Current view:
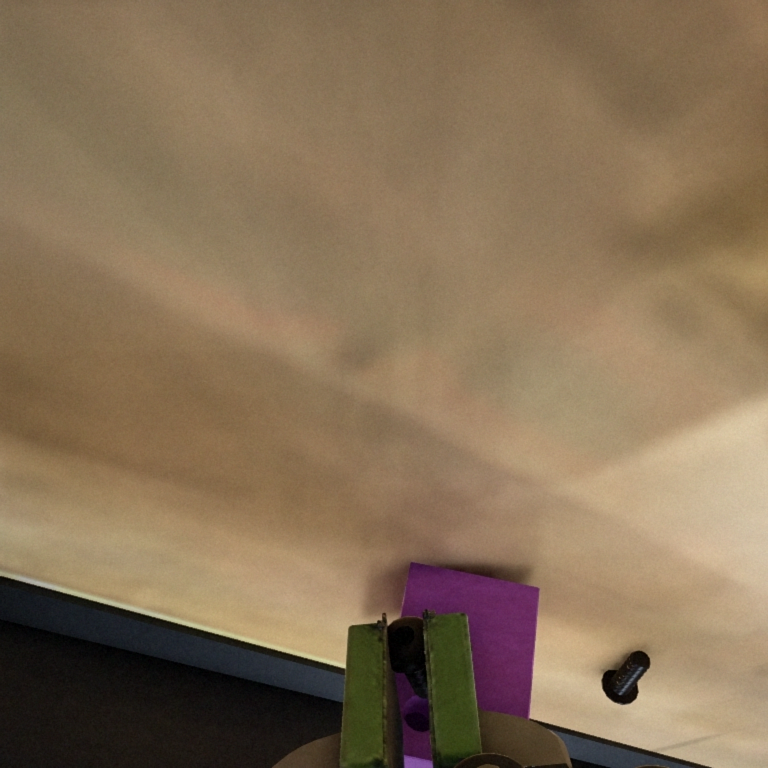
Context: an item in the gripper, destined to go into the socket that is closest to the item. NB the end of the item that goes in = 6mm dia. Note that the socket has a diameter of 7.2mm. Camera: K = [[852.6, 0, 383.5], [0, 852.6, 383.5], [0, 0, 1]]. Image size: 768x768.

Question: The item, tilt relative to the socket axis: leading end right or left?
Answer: right

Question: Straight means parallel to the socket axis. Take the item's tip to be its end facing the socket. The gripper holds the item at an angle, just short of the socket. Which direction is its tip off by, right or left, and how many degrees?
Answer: Right, 20.7 degrees

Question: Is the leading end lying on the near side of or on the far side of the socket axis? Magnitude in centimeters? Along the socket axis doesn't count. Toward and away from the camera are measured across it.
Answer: far side, 0.25 cm

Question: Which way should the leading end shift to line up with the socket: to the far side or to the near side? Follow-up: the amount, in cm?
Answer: near side, 0.25 cm

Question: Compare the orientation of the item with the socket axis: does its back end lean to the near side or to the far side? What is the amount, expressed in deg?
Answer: far side, 1.4 degrees

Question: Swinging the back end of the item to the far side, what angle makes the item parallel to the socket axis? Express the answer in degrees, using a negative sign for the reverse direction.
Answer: -1.4
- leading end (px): (428, 686)
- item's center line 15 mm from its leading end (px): (409, 648)
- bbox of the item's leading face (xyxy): [413, 671, 443, 701]
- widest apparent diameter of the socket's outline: 37 px
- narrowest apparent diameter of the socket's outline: 35 px
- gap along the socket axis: 0.88 cm
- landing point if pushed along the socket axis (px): (424, 700)
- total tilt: 20.8 degrees
